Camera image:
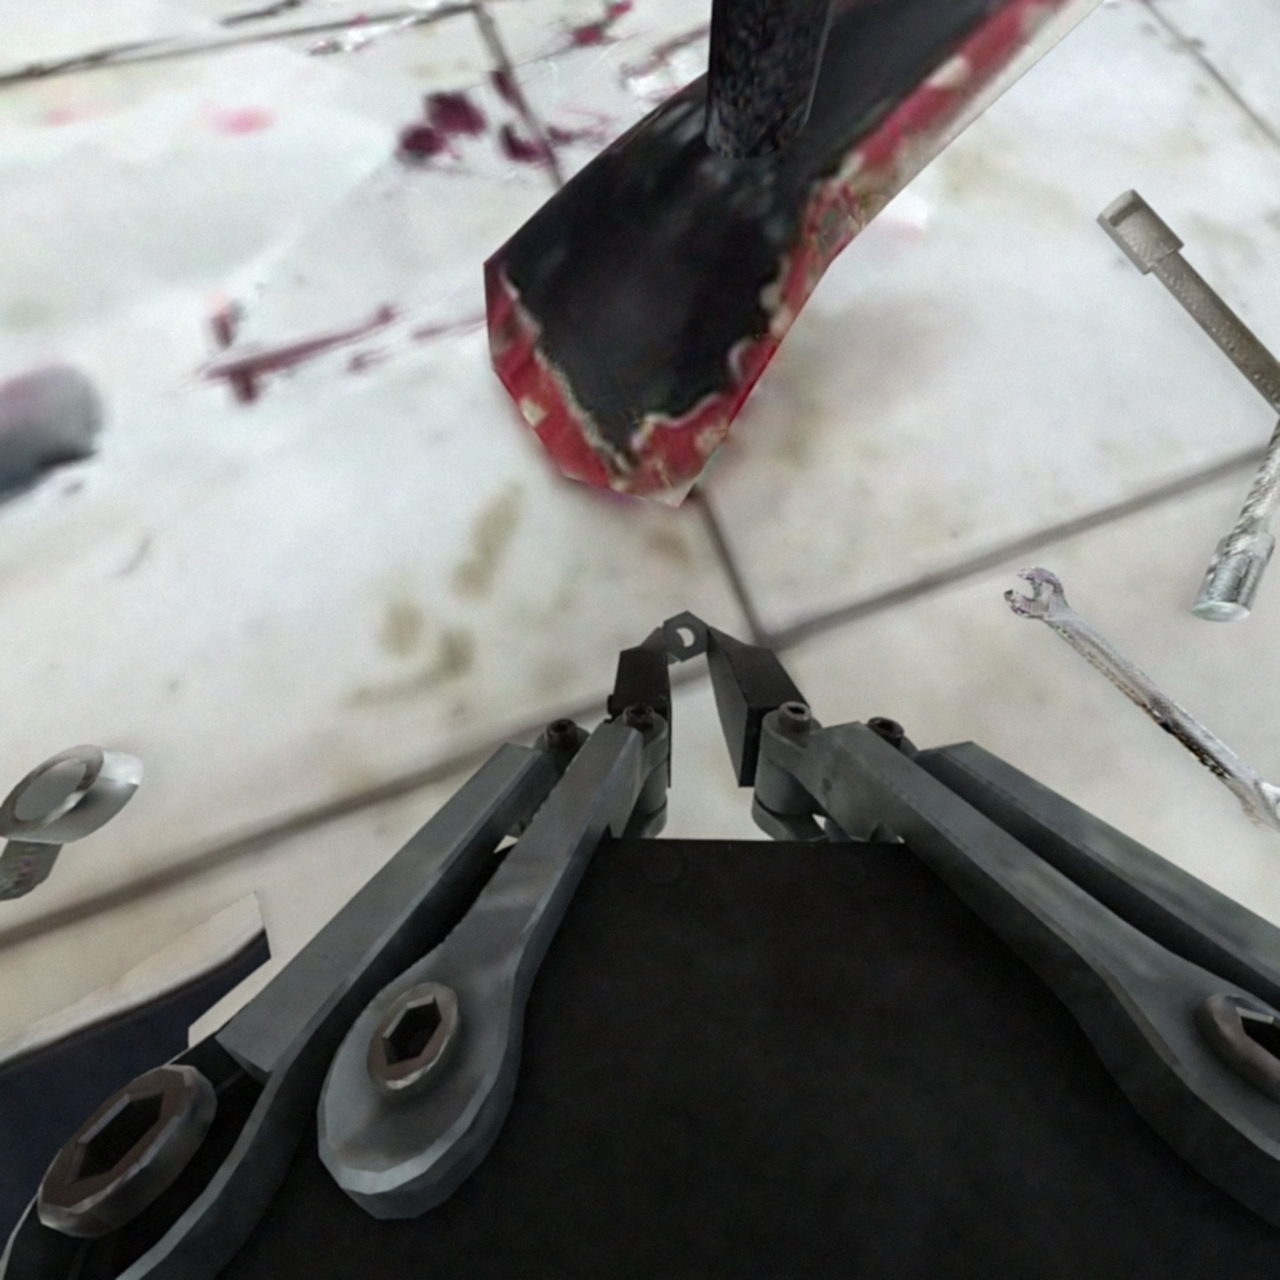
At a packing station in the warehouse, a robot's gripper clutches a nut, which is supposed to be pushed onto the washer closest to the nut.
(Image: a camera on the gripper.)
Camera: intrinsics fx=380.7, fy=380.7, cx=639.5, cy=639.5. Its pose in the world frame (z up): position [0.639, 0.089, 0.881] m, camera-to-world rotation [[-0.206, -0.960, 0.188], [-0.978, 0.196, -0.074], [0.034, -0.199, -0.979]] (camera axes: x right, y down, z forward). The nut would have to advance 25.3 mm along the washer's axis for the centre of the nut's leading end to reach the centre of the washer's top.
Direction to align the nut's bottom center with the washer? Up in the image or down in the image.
up
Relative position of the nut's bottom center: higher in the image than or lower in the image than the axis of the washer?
lower
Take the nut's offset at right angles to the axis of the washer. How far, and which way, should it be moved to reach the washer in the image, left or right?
4 mm left
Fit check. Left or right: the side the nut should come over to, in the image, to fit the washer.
Left
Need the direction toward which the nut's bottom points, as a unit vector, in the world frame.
[0.07, -0.08, -0.99]
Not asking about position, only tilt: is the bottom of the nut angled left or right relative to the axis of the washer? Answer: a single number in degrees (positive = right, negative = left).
3.6
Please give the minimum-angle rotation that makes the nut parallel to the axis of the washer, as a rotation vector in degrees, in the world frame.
[5, 4, 0]
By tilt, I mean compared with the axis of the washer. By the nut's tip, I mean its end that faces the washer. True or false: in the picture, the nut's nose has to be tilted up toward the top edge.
False
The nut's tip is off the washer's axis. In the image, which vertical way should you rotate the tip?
Down
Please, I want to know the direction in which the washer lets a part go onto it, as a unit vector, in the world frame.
[0.00, 0.00, -1.00]
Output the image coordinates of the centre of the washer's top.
(665, 645)
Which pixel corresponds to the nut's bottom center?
(683, 638)
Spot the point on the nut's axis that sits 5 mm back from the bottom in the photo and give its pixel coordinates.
(684, 636)
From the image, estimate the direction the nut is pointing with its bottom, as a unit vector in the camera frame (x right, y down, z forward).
[0.03, 0.12, 0.99]
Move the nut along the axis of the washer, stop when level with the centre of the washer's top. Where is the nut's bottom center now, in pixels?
(674, 650)
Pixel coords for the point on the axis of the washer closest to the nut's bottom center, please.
(673, 632)
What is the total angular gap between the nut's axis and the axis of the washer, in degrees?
6.0°
